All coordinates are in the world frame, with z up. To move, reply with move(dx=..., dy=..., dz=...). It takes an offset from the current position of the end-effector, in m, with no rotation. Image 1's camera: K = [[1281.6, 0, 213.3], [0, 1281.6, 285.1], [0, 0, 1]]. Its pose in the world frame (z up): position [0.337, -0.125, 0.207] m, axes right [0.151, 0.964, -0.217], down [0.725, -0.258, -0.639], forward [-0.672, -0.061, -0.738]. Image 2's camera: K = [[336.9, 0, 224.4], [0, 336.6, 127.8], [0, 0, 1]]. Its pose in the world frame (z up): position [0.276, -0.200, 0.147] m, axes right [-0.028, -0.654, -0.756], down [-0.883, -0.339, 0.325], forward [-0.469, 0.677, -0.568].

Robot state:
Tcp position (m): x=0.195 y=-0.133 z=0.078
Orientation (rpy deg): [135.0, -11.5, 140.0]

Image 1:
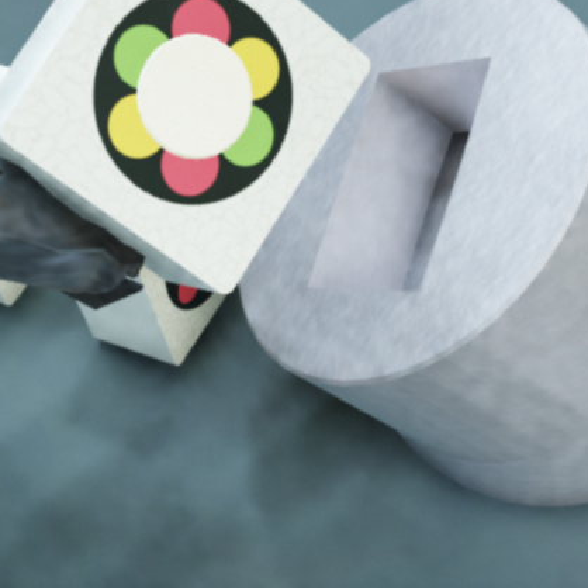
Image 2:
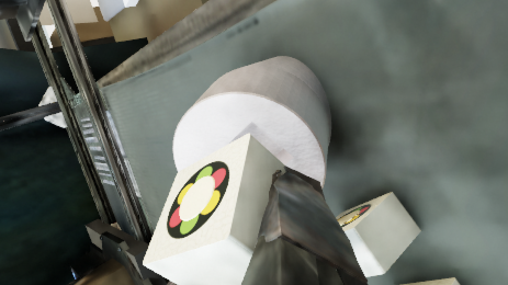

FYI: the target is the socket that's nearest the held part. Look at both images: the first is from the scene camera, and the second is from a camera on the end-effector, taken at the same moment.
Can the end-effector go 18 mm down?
move(dx=0.000, dy=0.000, dz=-0.018)
